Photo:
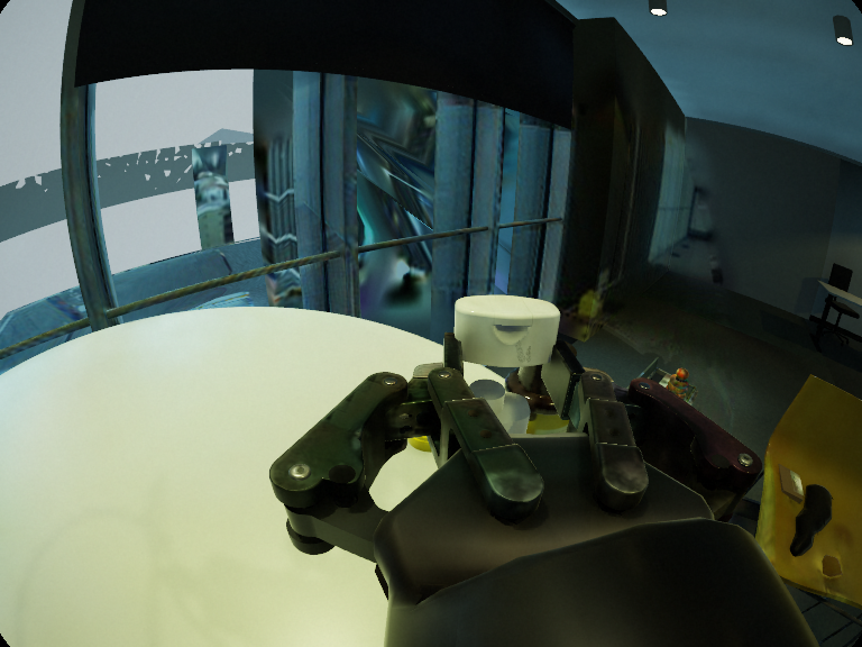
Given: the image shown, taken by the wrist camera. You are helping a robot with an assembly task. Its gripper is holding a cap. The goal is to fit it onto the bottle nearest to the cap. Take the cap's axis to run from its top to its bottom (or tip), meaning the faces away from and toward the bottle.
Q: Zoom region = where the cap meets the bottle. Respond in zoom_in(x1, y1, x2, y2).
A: zoom_in(420, 290, 560, 430)
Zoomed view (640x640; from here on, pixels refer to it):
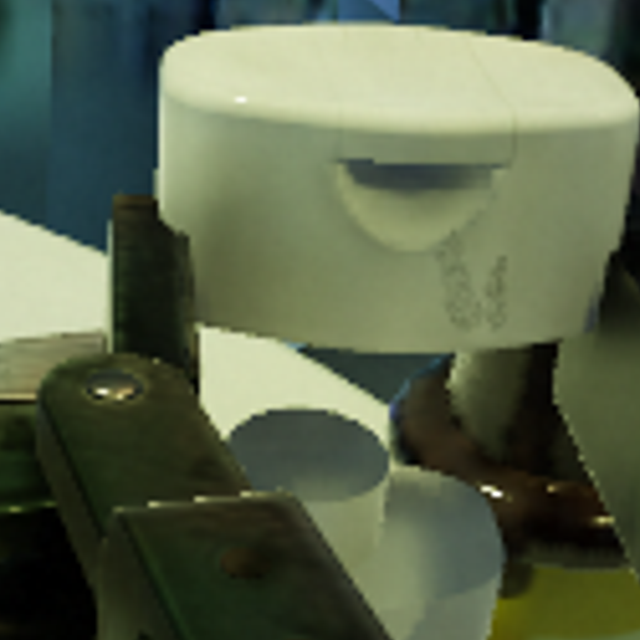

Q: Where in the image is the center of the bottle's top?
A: (307, 452)

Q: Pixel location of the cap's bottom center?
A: (381, 285)

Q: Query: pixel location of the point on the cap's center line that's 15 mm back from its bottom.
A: (395, 147)

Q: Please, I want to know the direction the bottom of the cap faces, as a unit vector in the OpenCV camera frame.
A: [-0.02, 0.93, 0.36]

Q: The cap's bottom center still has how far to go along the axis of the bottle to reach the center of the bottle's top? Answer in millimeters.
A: 21 mm

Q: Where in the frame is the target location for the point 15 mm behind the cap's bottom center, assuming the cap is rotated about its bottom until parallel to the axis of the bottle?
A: (395, 150)

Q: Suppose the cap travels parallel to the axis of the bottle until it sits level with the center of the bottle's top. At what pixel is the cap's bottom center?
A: (360, 457)

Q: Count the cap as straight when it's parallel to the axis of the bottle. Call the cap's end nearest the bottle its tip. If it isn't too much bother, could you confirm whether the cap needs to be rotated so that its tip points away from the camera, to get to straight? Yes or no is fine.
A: Yes

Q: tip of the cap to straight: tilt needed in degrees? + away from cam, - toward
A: +4°
